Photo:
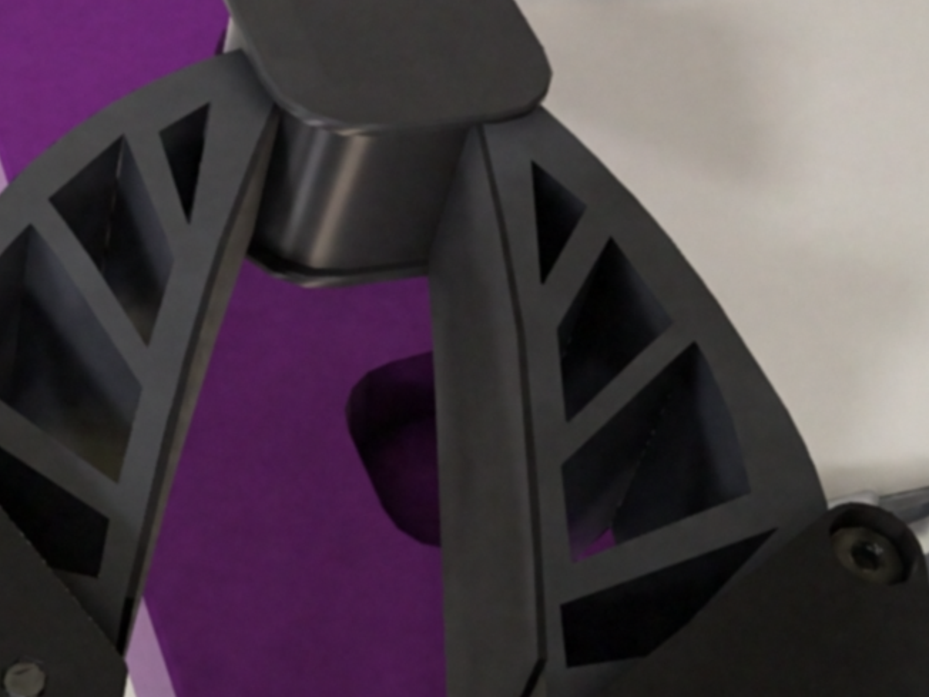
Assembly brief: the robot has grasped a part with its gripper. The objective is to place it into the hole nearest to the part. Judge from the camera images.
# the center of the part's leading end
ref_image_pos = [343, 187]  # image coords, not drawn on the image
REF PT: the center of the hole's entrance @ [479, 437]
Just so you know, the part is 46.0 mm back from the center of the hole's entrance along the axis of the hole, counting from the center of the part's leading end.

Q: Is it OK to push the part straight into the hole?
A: Not yet. Swing the part's rear end 9 degrees left, pivoting on its leading end. Move the part 16 mm right and 8 mm away from the camera. Then guide it straight in.

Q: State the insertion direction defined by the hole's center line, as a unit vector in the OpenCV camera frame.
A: [-0.03, 0.73, 0.68]

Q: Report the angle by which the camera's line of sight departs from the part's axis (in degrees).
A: 47 degrees

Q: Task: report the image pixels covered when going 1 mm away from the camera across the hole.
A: 6.9

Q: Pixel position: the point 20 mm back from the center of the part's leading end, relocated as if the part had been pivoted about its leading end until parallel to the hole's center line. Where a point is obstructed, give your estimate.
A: [347, 27]

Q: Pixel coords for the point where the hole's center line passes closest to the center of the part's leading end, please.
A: [509, 142]

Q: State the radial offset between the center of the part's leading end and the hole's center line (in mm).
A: 18 mm
